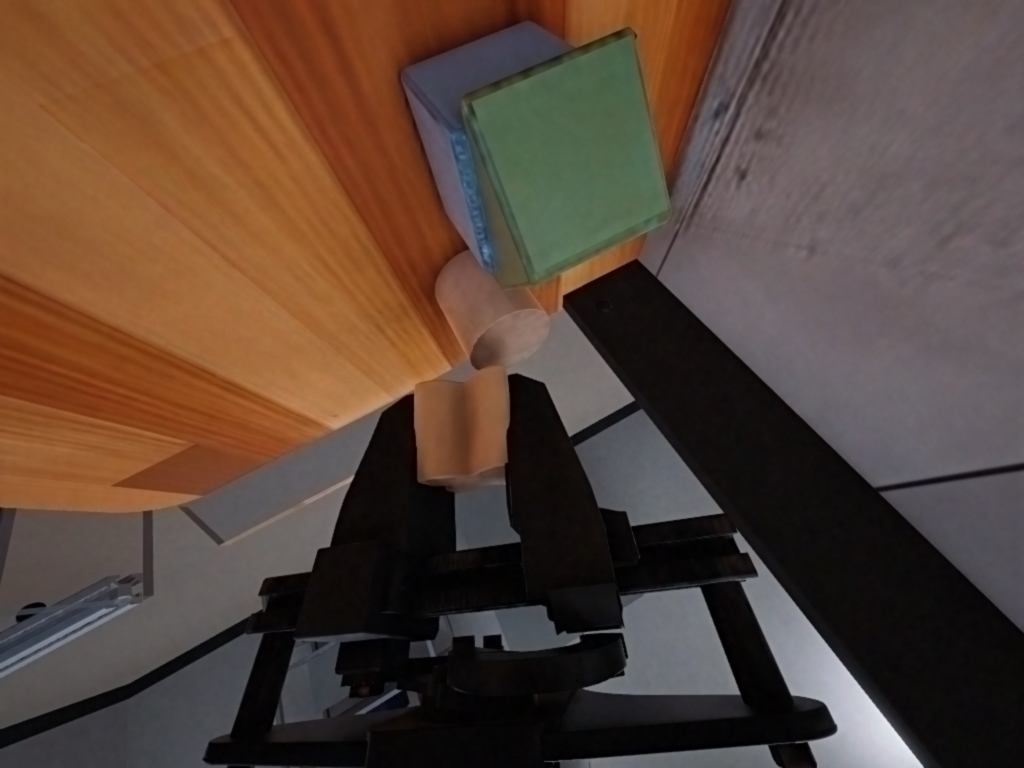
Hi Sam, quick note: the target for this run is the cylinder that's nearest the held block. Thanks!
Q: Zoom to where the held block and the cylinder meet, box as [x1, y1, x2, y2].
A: [330, 250, 630, 550]
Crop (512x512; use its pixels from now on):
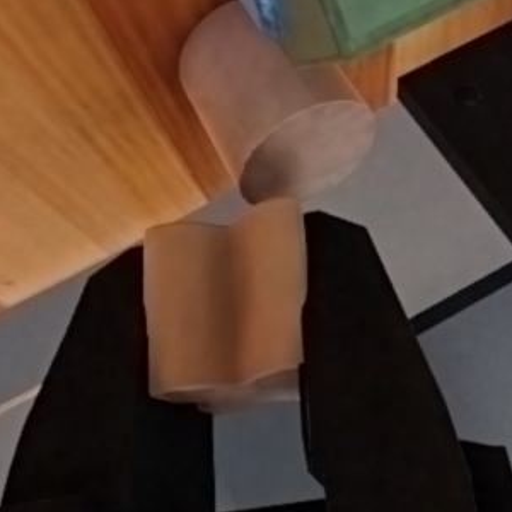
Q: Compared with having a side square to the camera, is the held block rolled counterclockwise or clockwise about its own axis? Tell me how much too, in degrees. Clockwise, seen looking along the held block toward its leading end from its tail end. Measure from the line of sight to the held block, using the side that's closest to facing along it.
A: counterclockwise, 18°
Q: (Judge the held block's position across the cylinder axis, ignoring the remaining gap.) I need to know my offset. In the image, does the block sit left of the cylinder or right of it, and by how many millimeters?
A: Left of it, 17.6 mm
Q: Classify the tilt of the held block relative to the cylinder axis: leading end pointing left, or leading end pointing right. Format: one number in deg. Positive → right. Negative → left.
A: 20
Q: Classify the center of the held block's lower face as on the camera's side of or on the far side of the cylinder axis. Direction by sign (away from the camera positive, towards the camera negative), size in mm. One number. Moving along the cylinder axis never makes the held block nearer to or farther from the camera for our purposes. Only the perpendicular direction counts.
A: -5.4
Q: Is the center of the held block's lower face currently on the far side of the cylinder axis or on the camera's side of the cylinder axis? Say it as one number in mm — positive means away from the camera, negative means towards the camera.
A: -5.4
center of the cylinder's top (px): [310, 160]
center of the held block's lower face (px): [243, 242]
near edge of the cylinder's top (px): [292, 116]
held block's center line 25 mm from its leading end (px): [254, 394]
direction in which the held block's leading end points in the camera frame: [-0.12, -0.88, 0.45]
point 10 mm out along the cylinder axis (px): [336, 201]
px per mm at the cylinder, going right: 5.3
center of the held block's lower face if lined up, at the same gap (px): [338, 204]
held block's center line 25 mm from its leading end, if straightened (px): [311, 375]
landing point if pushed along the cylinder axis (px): [218, 194]
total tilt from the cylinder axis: 20°
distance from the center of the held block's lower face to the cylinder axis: 18.4 mm
